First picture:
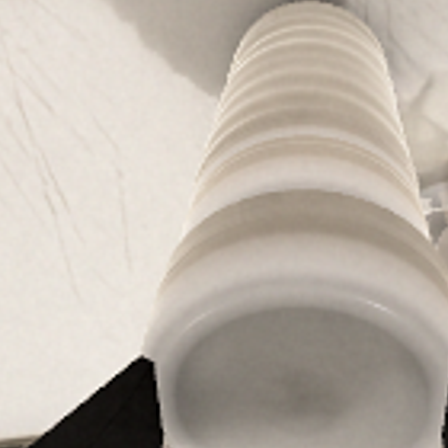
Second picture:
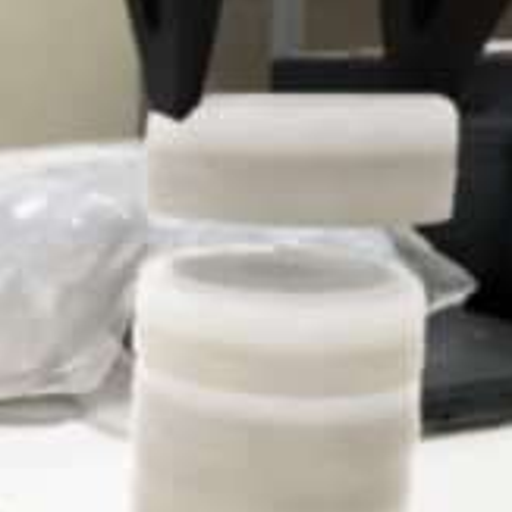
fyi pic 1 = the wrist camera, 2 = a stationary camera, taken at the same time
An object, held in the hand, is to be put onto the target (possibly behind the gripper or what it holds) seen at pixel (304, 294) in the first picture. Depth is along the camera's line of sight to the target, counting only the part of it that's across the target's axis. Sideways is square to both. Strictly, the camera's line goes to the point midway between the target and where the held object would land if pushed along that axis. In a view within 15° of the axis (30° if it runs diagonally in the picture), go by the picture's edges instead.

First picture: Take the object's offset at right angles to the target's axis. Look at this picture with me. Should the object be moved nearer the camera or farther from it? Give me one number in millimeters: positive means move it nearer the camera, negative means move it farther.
-4.6 mm
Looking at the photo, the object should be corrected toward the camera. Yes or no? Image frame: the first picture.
No
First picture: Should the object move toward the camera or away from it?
away
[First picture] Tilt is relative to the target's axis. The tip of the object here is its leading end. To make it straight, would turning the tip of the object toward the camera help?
No
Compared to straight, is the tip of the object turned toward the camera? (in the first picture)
Yes
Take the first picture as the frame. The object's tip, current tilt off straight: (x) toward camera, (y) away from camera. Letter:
x
